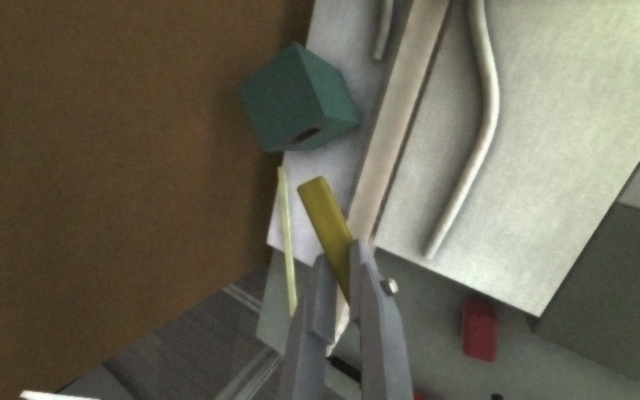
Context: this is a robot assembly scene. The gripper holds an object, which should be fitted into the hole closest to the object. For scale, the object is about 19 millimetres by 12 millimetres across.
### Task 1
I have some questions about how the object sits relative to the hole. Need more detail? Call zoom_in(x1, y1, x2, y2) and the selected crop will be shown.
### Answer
zoom_in(190, 70, 390, 270)
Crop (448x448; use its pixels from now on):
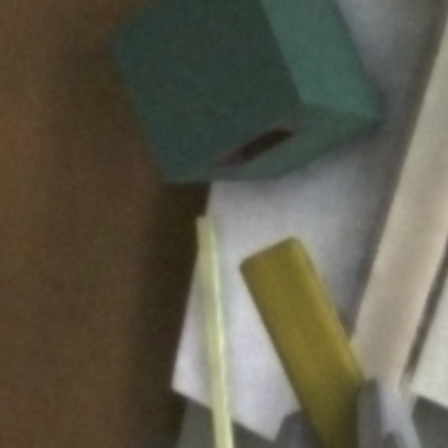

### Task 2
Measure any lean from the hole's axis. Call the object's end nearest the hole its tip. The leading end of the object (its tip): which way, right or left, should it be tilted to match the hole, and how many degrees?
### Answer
Right, 2°

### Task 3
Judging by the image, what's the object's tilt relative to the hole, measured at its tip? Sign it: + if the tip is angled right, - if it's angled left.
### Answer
-2°

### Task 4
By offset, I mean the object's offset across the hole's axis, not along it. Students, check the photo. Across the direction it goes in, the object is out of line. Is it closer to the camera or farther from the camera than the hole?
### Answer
Closer

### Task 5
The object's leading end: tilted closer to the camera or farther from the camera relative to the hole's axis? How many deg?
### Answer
4° farther

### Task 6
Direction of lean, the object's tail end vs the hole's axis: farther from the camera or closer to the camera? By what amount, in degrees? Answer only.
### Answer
4° closer

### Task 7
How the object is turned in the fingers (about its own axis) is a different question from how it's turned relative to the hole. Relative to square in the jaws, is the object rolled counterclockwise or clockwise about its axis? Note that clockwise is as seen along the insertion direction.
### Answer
Clockwise

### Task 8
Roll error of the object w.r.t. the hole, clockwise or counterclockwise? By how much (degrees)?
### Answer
20° clockwise

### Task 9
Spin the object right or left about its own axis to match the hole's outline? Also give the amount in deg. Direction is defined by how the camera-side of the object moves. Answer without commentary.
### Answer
20° left

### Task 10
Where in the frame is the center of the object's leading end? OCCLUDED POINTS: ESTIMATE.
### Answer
(269, 249)

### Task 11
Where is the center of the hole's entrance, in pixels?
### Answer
(255, 148)

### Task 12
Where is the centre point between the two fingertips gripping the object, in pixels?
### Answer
(343, 410)

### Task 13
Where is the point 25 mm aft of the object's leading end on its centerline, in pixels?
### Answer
(305, 329)

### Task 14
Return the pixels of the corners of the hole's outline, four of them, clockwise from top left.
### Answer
(211, 165), (272, 129), (298, 132), (239, 165)

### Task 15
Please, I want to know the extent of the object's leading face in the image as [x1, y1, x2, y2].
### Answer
[235, 233, 300, 264]

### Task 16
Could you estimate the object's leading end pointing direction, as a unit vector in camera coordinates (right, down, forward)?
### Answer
[-0.41, -0.91, 0.07]

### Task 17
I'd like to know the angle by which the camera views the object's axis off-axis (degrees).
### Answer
81

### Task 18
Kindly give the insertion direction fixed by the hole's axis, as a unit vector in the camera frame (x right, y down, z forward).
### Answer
[-0.38, -0.93, 0.00]

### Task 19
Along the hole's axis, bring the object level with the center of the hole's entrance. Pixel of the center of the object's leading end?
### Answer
(228, 150)

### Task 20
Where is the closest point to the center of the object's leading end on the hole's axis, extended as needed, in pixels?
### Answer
(293, 242)
